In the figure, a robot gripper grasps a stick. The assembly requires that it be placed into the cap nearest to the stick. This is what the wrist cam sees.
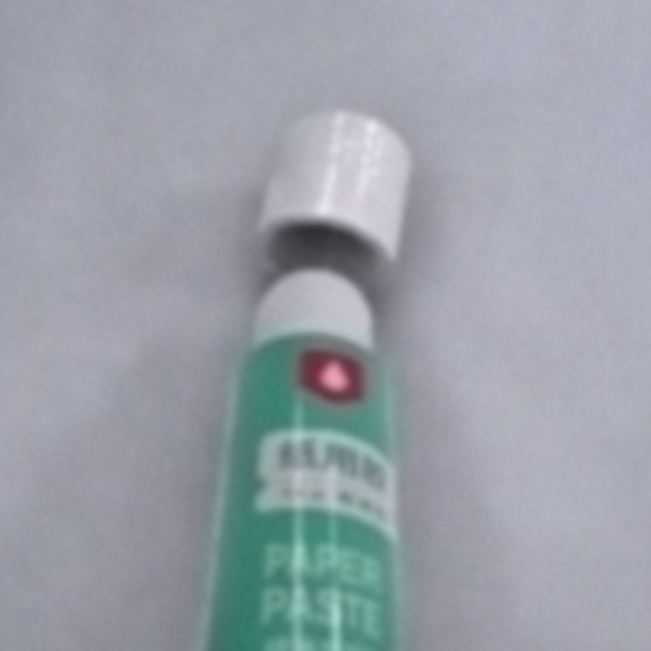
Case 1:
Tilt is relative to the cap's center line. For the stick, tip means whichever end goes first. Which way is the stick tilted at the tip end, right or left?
Left

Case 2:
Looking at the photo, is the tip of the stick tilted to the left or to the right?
To the left.

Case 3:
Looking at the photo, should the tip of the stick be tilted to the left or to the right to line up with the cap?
To the right.

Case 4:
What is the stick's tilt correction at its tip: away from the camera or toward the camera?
The tip needs 19° toward the camera.
